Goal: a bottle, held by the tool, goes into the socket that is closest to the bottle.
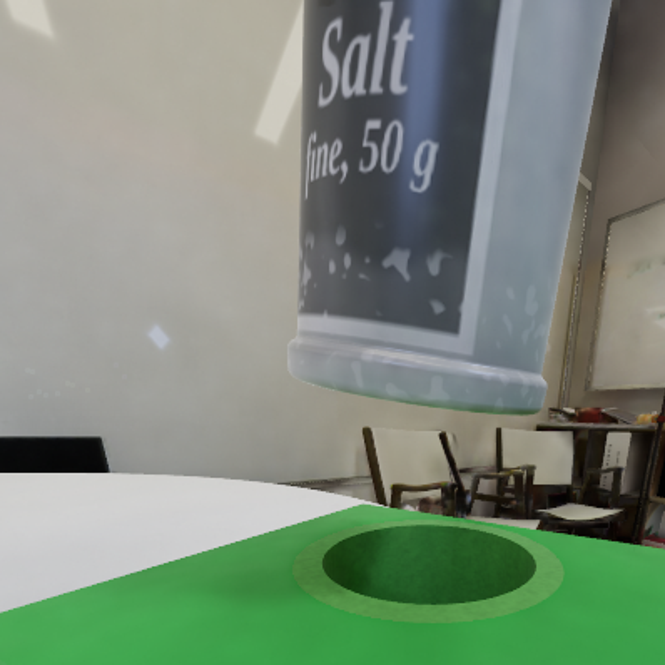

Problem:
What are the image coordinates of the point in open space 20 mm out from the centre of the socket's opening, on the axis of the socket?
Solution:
(432, 465)

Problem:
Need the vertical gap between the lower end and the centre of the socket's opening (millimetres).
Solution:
34 mm

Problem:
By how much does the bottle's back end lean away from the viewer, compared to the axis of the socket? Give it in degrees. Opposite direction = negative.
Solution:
-8

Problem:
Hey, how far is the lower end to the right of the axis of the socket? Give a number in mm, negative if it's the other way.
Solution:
-3

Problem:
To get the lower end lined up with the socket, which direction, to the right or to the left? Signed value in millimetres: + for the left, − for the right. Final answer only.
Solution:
-3

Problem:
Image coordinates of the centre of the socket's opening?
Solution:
(430, 554)

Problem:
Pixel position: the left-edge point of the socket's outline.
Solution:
(325, 552)

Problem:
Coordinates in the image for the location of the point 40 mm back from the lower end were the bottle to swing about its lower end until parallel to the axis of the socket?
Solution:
(422, 118)

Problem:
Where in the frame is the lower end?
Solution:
(420, 393)

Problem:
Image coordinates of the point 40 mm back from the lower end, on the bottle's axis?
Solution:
(451, 96)

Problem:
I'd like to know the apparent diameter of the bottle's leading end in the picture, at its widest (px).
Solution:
254 px

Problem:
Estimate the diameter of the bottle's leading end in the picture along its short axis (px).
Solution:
20 px

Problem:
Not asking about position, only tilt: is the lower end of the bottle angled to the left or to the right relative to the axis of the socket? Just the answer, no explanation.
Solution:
left

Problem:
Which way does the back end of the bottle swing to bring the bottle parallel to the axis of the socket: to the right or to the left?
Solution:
left

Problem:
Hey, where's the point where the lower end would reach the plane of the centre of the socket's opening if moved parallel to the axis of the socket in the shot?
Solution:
(418, 559)

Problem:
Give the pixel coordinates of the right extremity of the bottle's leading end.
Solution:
(536, 410)
